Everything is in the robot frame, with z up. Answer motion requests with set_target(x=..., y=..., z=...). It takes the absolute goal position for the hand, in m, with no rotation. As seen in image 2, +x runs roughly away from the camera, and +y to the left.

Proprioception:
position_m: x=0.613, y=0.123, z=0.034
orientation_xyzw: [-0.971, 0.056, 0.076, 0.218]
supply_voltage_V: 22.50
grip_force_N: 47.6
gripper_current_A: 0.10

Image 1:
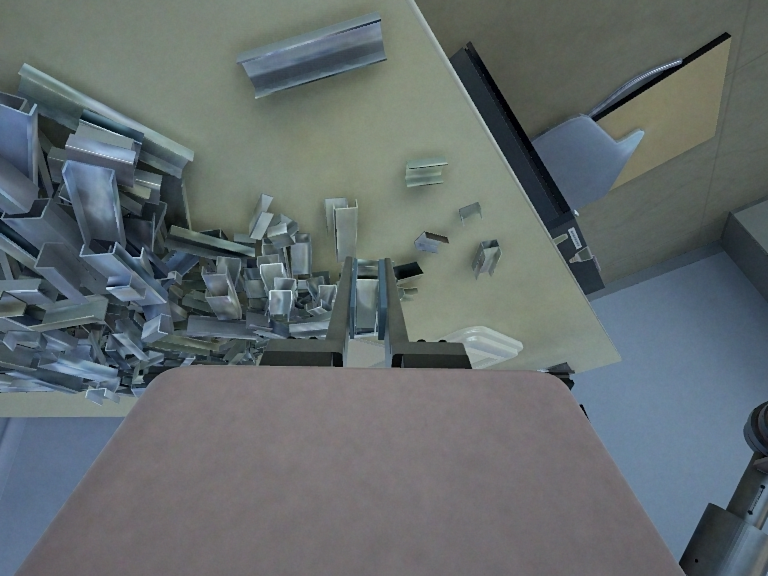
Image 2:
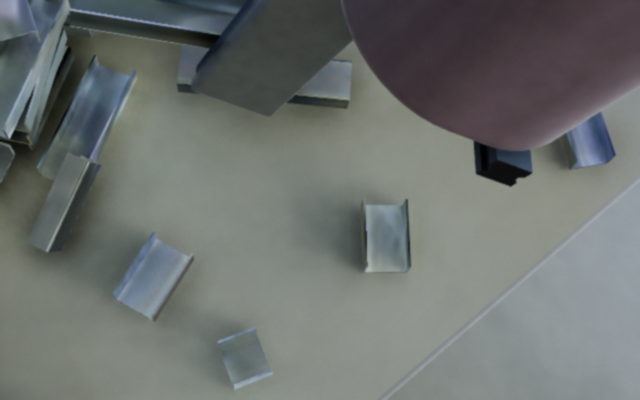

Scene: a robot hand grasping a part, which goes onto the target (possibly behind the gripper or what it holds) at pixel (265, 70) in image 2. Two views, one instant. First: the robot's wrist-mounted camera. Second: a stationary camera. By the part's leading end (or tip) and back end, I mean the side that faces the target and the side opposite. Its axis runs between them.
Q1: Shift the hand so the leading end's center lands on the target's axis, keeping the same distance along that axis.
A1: set_target(x=0.619, y=0.101, z=0.034)

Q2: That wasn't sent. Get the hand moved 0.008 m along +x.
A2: set_target(x=0.621, y=0.123, z=0.034)
